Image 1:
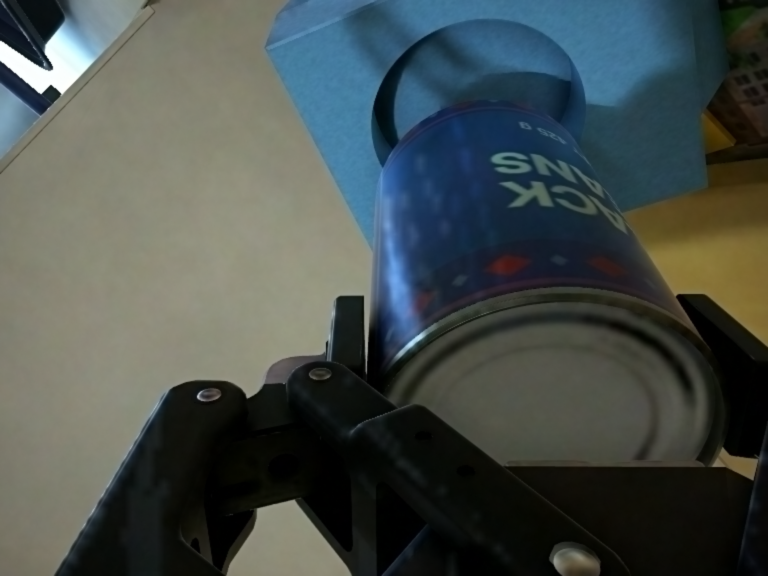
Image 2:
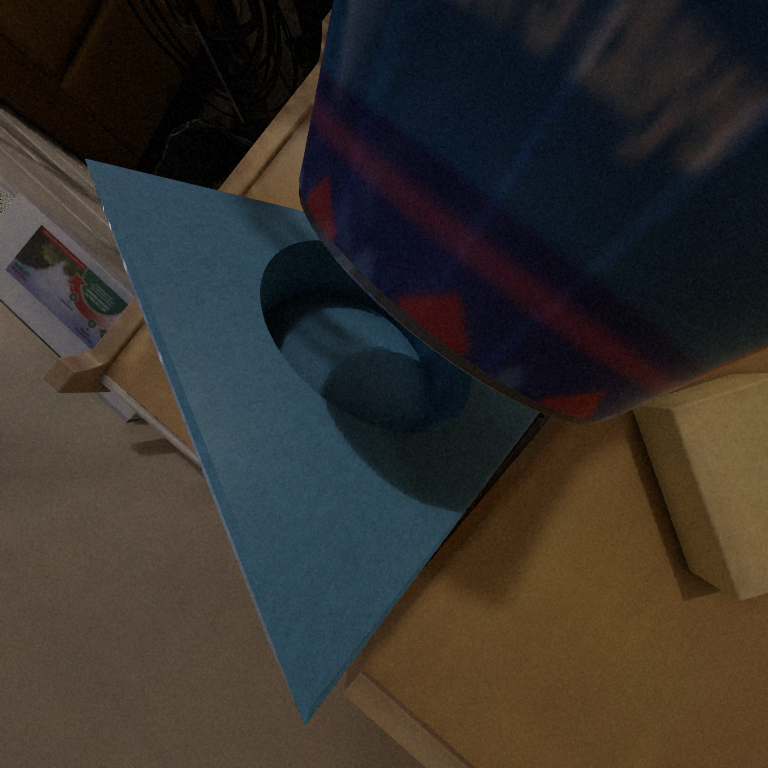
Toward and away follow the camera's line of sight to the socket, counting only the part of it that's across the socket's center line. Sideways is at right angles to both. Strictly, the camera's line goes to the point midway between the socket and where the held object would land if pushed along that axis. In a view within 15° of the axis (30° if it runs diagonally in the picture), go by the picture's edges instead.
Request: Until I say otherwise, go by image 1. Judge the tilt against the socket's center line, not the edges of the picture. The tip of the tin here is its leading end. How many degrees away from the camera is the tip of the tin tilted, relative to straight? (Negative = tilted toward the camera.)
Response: 8°

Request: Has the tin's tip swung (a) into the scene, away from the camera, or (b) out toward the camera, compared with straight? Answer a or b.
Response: a

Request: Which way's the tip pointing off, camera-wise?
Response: Away from the camera.

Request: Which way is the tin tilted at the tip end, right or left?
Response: Left

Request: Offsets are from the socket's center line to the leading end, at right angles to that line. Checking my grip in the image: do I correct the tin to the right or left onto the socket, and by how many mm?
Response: Right, 3.7 mm

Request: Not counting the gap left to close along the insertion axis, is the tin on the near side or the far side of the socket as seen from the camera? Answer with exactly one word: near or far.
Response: far
